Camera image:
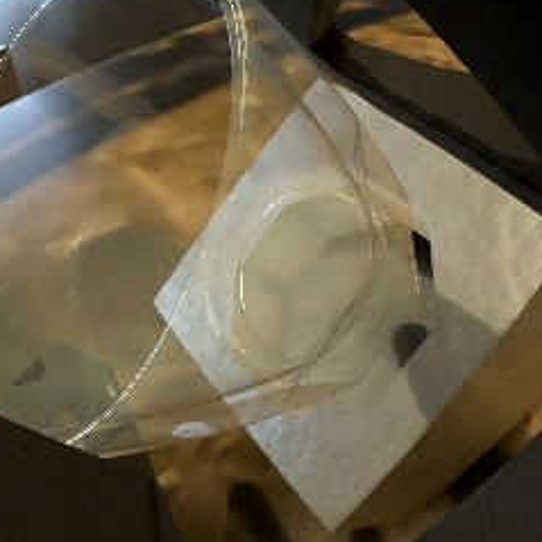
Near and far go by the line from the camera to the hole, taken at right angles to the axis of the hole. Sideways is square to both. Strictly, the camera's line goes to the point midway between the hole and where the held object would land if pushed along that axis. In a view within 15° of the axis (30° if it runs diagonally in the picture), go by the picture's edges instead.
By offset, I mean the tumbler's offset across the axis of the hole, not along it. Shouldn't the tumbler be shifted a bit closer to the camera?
No

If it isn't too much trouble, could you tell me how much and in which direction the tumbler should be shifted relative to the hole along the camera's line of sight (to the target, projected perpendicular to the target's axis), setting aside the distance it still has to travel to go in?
5 mm away from the camera

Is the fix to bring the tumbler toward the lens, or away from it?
Away from the lens, 5 mm.

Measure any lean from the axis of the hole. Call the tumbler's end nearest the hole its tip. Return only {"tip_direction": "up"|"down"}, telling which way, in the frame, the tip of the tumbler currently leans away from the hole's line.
{"tip_direction": "up"}

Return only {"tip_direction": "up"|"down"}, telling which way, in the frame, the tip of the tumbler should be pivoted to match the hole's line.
{"tip_direction": "down"}

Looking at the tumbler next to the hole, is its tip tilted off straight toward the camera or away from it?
Its tip is tilted off away from the camera.

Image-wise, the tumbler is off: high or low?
High

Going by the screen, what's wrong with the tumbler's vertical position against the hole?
It's high

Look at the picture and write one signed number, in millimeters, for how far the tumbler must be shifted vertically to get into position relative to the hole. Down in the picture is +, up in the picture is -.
+4 mm
